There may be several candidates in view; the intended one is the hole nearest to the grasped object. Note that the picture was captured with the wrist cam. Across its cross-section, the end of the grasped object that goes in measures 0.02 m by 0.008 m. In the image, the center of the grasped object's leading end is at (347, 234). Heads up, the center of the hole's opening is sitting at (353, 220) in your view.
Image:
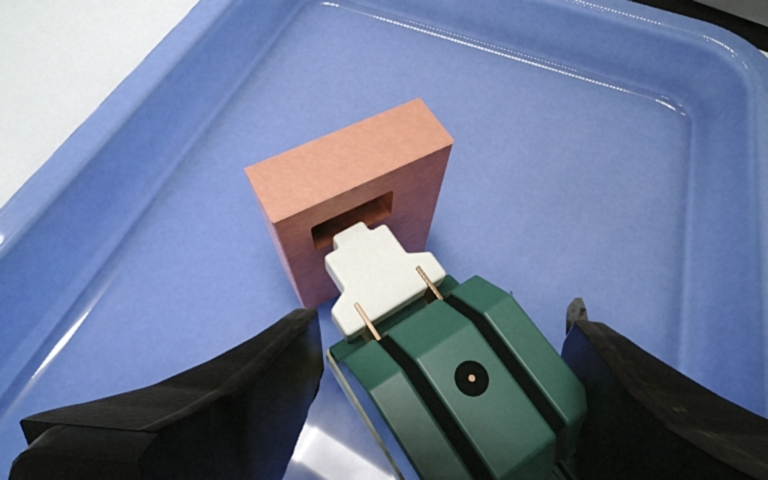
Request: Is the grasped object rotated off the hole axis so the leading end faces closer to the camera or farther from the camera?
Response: closer

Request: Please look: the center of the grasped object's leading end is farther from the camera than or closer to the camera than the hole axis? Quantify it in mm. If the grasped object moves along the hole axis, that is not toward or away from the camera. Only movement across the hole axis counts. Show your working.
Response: Leading end at (347, 234), hole at (353, 220)
Gap along the axis ≈ 2.5 mm
Pushed straight in, it lands at (343, 227)
Its miss has a component of 0.5 px farther from the camera
Scale that way ≈ 1.56 px/mm
Offset = 0.5 / 1.56 = 0.3 mm
=> farther, 0.3 mm

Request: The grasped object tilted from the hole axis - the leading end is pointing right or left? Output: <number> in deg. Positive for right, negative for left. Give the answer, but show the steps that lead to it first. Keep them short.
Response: Leading end at (347, 234)
50 mm back along its center line: (451, 386)
If it were straight, that would be at (442, 392)
The difference has a component of 11.1 px right
At about 4.05 px/mm, that's 11.1 / 4.05 = 2.7 mm
Its tail end leans asin(2.7 / 50) = 3° that way, so its leading end points left
=> -3

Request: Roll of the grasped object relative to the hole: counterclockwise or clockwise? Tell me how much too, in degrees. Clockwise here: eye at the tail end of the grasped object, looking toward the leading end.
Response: clockwise, 2 degrees

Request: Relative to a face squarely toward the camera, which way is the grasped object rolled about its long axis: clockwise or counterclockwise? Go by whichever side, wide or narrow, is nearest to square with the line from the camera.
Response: clockwise

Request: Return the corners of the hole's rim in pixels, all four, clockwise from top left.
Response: (310, 227), (393, 189), (391, 214), (315, 250)

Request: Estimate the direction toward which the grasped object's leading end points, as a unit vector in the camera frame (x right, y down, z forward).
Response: [-0.55, -0.77, 0.32]
